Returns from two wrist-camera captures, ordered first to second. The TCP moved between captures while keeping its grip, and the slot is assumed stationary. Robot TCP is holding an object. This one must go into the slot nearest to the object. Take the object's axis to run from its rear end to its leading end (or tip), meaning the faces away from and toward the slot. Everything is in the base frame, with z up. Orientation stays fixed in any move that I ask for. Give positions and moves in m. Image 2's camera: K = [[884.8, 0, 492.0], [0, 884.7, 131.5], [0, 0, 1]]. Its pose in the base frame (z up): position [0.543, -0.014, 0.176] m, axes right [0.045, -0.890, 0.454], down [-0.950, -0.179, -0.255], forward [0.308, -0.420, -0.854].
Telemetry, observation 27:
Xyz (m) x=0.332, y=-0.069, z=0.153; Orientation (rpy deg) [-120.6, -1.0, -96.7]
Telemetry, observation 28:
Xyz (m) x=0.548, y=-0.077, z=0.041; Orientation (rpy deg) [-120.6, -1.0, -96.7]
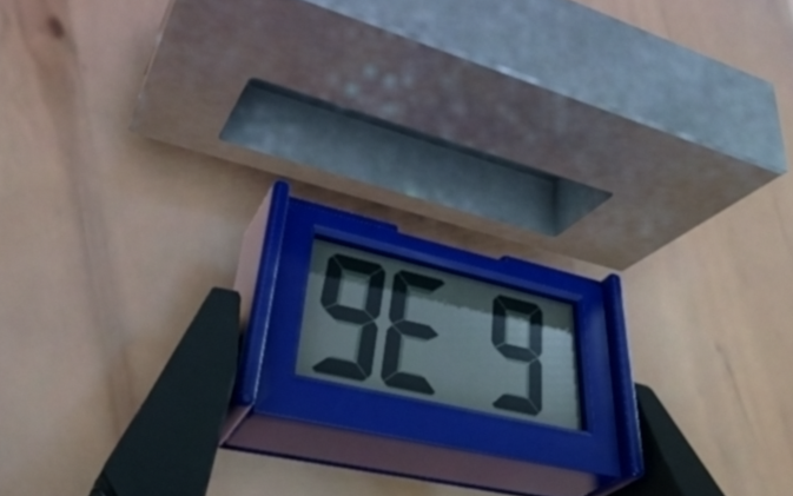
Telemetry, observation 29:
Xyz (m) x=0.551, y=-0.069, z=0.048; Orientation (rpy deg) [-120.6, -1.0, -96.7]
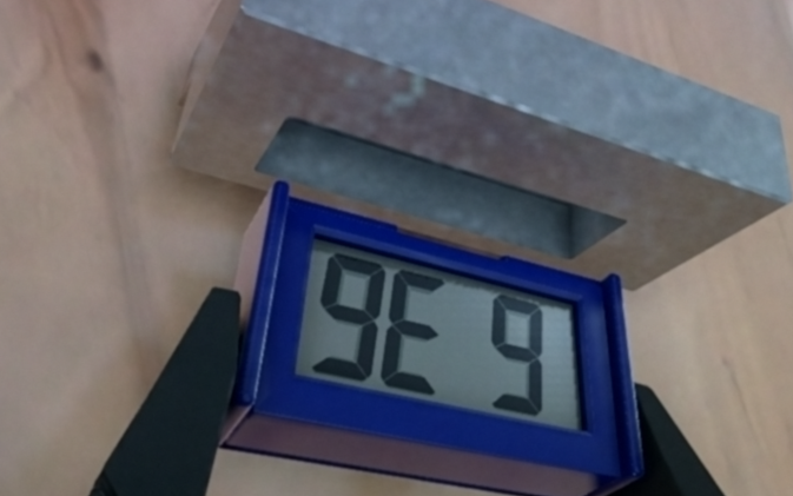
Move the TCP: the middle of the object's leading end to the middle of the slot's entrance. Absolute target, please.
x=0.562, y=-0.071, z=0.044
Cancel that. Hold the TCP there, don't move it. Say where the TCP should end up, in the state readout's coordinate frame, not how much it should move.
x=0.551, y=-0.069, z=0.048
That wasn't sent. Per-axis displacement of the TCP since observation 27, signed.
x=0.219, y=0.000, z=-0.105
